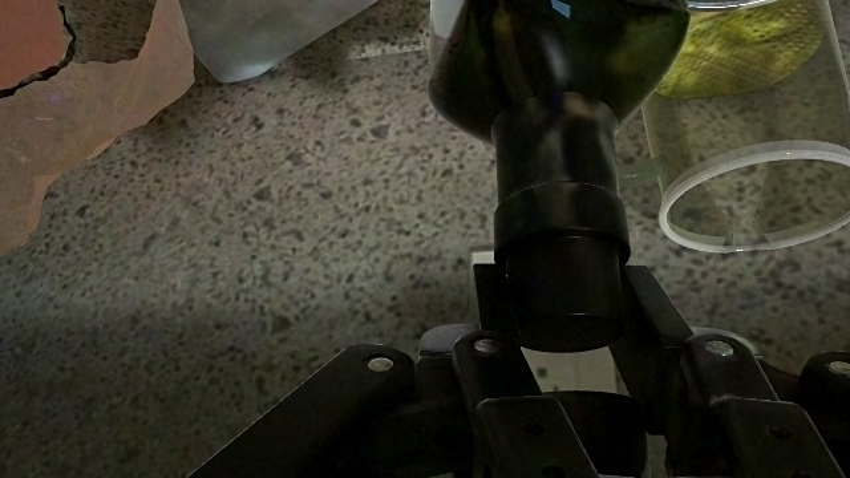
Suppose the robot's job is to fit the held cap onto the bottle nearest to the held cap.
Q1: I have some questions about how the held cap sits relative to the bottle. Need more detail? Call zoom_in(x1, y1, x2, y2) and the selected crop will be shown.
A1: zoom_in(440, 258, 660, 478)
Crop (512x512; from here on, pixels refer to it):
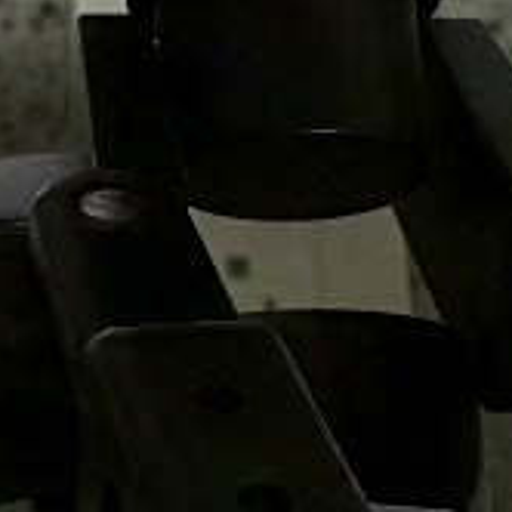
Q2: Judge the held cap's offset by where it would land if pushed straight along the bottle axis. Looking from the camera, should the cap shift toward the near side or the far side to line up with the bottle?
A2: Near side
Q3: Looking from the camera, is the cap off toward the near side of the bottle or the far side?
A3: Far side
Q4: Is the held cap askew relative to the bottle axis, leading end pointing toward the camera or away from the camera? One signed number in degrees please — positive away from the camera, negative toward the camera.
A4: -2
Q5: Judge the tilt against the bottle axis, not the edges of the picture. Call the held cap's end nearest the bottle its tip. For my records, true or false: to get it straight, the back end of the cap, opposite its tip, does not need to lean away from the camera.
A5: True
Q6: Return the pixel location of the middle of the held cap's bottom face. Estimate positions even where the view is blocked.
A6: [300, 345]
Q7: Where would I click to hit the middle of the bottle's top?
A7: [293, 181]
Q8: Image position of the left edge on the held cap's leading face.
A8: [136, 348]
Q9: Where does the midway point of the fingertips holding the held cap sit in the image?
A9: [268, 98]
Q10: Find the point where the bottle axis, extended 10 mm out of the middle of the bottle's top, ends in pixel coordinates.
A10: [300, 288]
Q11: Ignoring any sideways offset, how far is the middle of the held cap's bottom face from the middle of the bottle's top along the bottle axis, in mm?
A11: 14 mm
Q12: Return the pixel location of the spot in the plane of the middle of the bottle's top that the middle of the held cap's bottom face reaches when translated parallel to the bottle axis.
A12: [291, 201]
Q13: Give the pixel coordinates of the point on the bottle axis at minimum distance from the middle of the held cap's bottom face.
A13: [303, 329]
